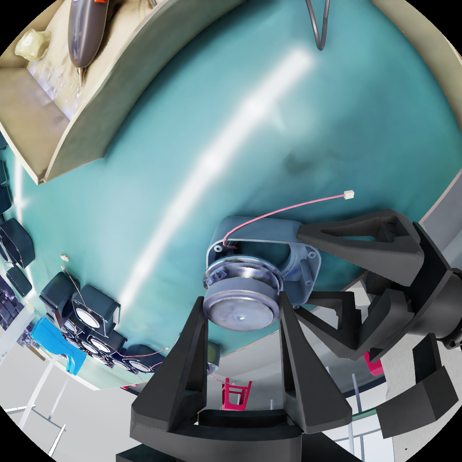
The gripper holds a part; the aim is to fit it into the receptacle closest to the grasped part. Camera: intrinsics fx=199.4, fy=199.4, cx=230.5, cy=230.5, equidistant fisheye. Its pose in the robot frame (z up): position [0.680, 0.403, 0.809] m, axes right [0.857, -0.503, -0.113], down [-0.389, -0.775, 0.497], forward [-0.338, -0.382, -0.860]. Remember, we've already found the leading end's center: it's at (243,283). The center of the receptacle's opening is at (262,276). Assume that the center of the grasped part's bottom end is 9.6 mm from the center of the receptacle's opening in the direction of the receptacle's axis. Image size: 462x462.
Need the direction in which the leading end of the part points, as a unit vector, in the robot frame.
[0.03, 0.07, -1.00]
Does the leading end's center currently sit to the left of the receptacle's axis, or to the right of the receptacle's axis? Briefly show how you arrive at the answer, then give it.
Leading end at (243,283), receptacle at (262,276)
Gap along the axis ≈ 9.6 mm
Pushed straight in, it lands at (244,273)
Its miss has a component of 18.5 px left
Scale that way ≈ 1.44 px/mm
Offset = 18.5 / 1.44 = 12.8 mm
Answer: left
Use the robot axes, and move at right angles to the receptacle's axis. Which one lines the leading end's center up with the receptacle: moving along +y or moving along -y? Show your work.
Move right ≈ 12.9 mm, along [0.88, -0.47, 0.00]
Move to the far side ≈ 1.7 mm, along [-0.47, -0.88, 0.00]
y: 12.9 × -0.47 + 1.7 × -0.88 = -7.6 mm
Answer: -y
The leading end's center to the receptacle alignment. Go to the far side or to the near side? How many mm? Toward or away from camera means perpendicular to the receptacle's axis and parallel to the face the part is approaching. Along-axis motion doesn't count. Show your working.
Leading end at (243,283), receptacle at (262,276)
Gap along the axis ≈ 9.6 mm
Pushed straight in, it lands at (244,273)
Its miss has a component of 1.8 px to the near side
Scale that way ≈ 1.05 px/mm
Offset = 1.8 / 1.05 = 1.7 mm
Answer: far side, 1.7 mm
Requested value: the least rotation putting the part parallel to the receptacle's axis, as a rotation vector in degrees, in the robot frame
[-4, 2, 0]
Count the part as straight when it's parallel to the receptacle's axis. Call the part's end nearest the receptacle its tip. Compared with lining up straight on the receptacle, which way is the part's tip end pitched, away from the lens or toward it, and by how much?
Toward the lens, 5°
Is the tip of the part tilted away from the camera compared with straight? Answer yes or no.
no
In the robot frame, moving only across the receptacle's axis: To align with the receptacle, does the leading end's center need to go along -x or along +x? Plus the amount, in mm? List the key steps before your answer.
Move right ≈ 12.9 mm, along [0.88, -0.47, 0.00]
Move to the far side ≈ 1.7 mm, along [-0.47, -0.88, 0.00]
x: 12.9 × 0.88 + 1.7 × -0.47 = 10.6 mm
Answer: +x, 10.6 mm
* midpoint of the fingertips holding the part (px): (241,297)
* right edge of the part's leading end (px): (282,284)
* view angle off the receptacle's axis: 43 deg
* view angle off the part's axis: 50 deg
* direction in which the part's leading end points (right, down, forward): [0.11, -0.56, 0.82]
